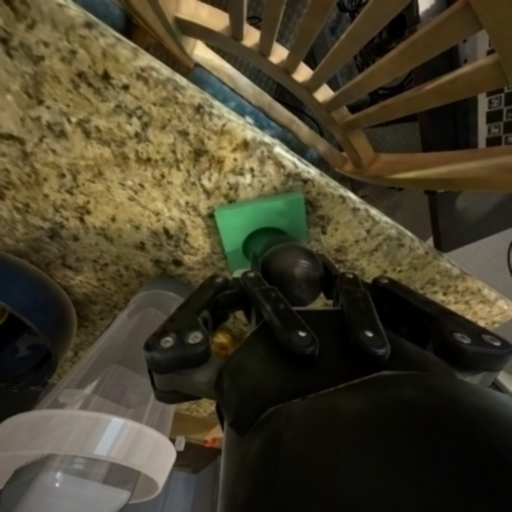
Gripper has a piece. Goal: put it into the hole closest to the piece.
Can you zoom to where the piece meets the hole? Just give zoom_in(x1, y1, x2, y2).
zoom_in(220, 160, 350, 290)
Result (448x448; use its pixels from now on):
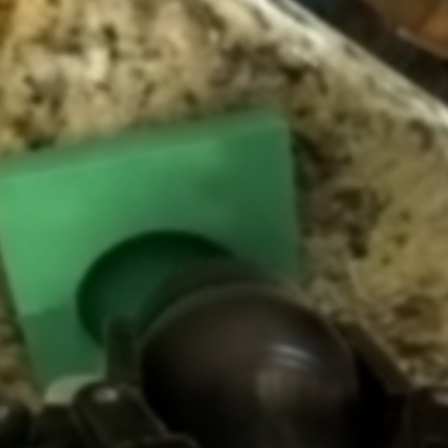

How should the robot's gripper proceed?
Move the piece 13.7 mm to the left. Then push it straight in.
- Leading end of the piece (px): x=222, y=341
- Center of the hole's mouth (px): x=165, y=318
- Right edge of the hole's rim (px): x=259, y=299
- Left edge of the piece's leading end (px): x=131, y=360
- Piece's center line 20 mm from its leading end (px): x=235, y=384
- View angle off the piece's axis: 31 degrees
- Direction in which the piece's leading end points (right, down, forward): [-0.03, -0.48, 0.88]
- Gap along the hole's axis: 20.7 mm
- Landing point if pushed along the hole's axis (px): x=212, y=304
